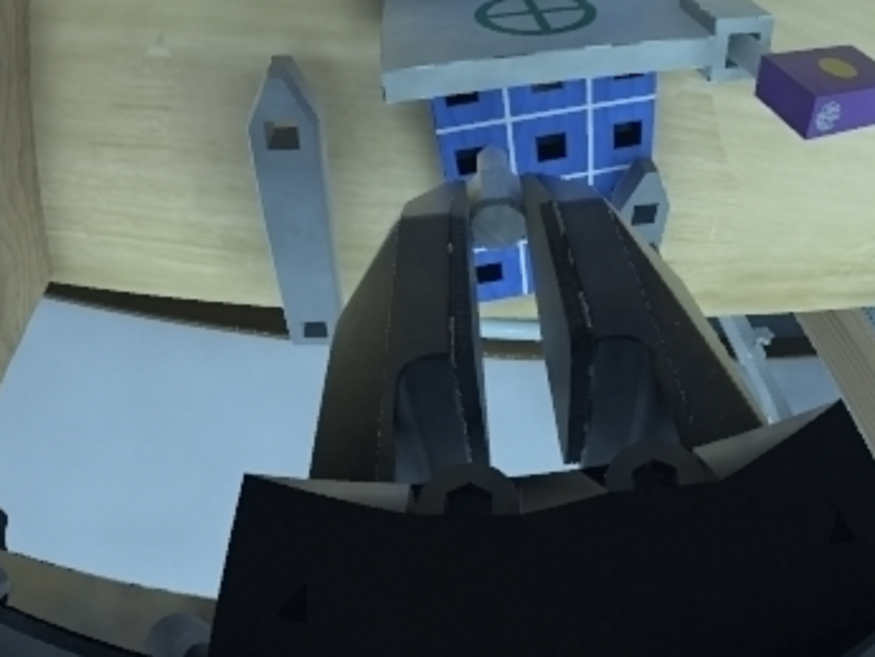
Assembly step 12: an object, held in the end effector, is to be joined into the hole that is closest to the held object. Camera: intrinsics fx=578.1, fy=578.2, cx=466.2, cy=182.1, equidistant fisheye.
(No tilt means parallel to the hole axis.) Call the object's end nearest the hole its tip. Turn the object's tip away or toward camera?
toward

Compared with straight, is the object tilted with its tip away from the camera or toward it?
It's tilted with its tip away from the camera.

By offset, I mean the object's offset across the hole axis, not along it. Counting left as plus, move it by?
3.4 mm

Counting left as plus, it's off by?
-3.4 mm

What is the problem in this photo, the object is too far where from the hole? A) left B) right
B

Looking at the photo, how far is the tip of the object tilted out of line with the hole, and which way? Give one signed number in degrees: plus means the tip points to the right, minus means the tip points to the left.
5°

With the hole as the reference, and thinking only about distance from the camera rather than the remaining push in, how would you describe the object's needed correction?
Closer to the camera

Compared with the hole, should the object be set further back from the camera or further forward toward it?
Further forward
